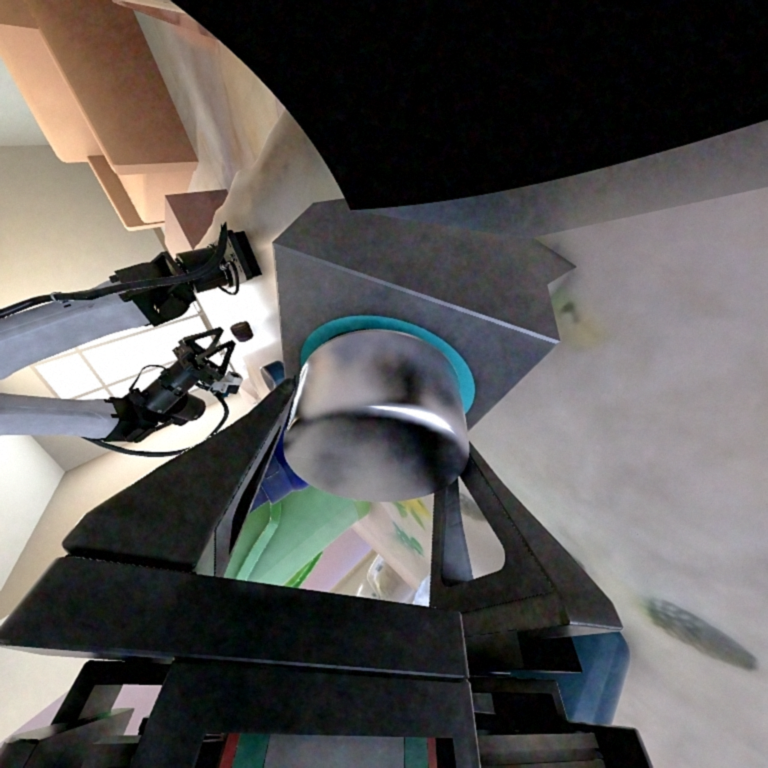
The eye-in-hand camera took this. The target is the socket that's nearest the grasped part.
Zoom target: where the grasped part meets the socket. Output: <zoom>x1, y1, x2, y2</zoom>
<zoom>260, 250, 550, 540</zoom>
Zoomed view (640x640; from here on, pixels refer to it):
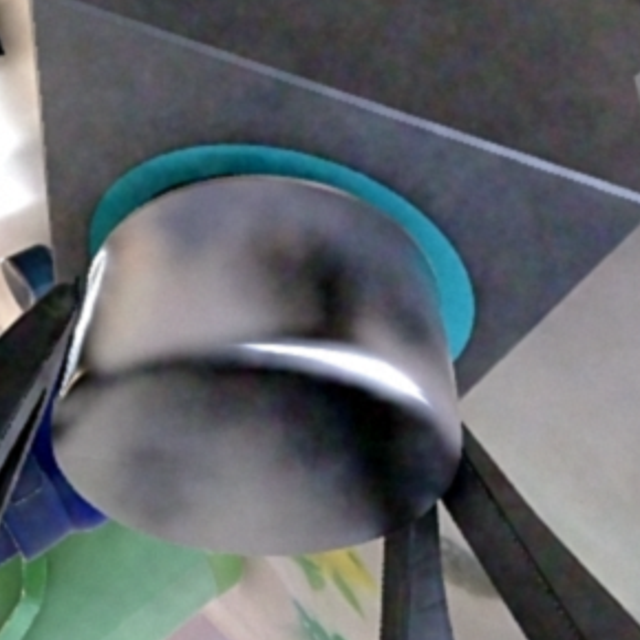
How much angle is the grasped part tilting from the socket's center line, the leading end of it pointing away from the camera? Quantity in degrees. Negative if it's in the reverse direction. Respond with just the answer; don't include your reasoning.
+8.2
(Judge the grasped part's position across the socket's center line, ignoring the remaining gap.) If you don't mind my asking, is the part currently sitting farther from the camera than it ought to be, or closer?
closer
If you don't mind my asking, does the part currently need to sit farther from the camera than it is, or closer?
farther
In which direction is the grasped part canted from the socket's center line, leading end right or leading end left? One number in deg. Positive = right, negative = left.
-9.9
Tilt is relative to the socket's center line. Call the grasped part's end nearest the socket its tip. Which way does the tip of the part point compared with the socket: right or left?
Left
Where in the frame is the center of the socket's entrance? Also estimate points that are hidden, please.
[273, 303]
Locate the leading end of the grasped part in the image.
[264, 314]
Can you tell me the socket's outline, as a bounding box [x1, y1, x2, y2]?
[117, 174, 440, 392]
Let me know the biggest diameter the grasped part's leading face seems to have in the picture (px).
345
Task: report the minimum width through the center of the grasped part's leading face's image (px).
242
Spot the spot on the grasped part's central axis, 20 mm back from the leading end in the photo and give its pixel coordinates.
[259, 394]
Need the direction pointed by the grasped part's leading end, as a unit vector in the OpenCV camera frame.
[0.03, -0.70, 0.71]
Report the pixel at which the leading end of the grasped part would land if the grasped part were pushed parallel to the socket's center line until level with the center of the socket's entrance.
[274, 280]
